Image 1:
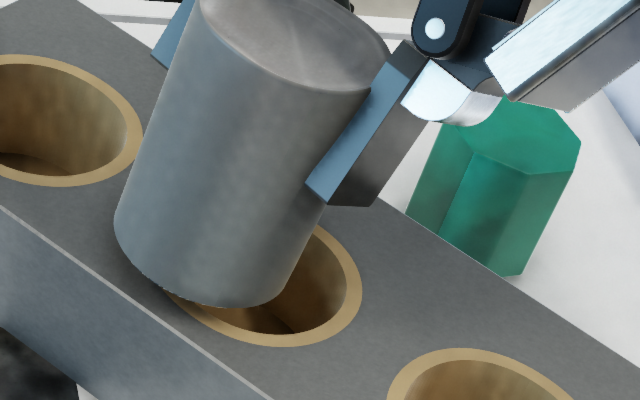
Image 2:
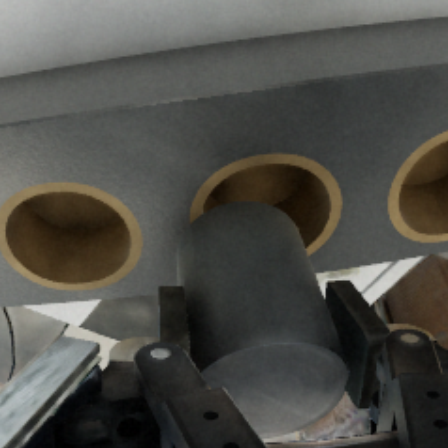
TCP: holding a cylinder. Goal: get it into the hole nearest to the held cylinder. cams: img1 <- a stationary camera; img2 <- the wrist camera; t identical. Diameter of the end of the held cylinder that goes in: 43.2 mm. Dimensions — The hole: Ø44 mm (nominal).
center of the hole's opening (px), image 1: [256, 267]
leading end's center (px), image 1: [201, 247]
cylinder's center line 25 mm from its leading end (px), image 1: [238, 164]
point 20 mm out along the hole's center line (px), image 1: [279, 204]
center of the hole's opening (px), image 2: [266, 217]
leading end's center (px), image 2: [239, 252]
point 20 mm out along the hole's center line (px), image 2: [275, 259]
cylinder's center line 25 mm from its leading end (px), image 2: [249, 302]
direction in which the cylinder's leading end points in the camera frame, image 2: [-0.01, -0.48, 0.88]
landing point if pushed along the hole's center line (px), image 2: [237, 242]
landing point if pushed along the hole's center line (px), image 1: [196, 261]
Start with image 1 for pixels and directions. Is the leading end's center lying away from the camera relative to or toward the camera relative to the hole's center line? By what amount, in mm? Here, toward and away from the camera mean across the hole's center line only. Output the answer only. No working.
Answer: toward, 5.1 mm
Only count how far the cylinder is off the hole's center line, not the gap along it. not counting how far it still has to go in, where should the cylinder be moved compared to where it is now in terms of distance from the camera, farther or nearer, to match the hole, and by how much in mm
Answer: farther, 5.1 mm
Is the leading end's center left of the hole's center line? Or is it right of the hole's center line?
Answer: left
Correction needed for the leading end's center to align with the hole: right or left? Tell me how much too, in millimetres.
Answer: right, 13.7 mm
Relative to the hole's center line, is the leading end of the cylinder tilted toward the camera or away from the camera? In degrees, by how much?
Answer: toward, 5°
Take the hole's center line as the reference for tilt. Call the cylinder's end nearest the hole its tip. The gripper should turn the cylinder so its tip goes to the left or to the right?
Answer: So the tip goes to the right.
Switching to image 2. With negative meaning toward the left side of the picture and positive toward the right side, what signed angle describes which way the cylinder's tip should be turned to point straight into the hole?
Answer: +3°
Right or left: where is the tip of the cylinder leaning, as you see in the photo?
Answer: left
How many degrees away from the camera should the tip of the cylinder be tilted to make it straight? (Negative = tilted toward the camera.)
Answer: -6°
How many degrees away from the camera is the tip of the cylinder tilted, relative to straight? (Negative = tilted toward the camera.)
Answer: 6°
